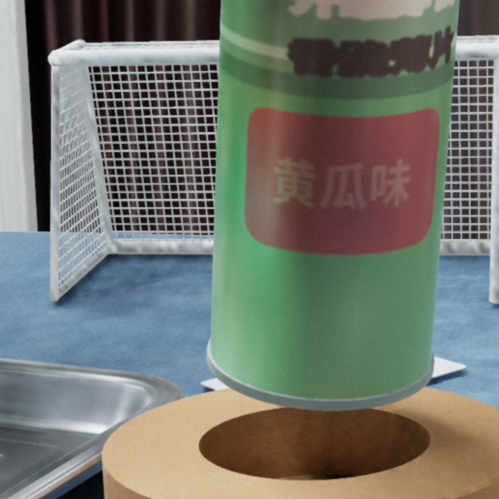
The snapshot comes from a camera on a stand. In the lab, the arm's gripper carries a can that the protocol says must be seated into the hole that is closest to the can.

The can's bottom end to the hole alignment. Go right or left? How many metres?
Left, 0.002 m
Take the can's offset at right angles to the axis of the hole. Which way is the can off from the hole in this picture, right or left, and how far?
Right, 2 mm
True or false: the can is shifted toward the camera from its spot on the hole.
False
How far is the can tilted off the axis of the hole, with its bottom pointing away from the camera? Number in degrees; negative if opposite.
7.9
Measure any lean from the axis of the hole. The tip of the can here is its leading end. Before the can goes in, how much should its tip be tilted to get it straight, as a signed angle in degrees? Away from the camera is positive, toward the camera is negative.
-7.9°
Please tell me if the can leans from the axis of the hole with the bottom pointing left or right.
Left
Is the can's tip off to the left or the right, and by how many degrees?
The left, 4.5°
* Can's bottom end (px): (320, 361)
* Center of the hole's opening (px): (314, 440)
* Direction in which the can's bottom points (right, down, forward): [-0.04, 0.92, 0.40]
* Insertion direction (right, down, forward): [0.04, 0.96, 0.26]
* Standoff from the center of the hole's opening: 0.023 m
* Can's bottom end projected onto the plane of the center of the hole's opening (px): (322, 432)
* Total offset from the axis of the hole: 0.008 m
